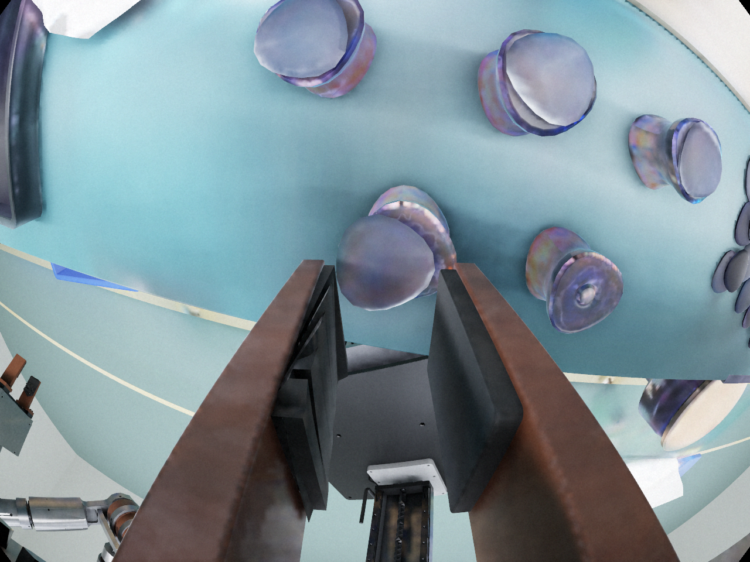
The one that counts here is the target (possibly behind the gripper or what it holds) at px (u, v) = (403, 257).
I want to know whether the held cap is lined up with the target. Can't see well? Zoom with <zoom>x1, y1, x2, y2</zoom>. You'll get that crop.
<zoom>270, 120, 510, 360</zoom>
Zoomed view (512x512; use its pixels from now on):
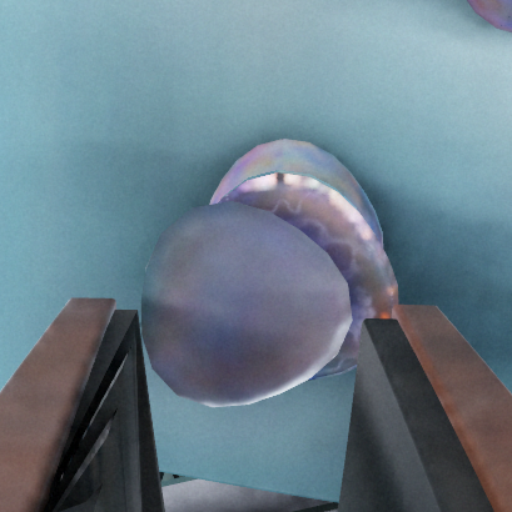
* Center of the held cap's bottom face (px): [240, 307]
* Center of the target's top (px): [285, 292]
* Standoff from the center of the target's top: 4.9 mm
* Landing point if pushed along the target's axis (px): [244, 288]

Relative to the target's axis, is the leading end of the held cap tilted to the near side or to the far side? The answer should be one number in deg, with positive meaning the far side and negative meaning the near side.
7

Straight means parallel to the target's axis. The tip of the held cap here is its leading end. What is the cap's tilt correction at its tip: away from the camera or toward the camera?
The tip needs 7° toward the camera.
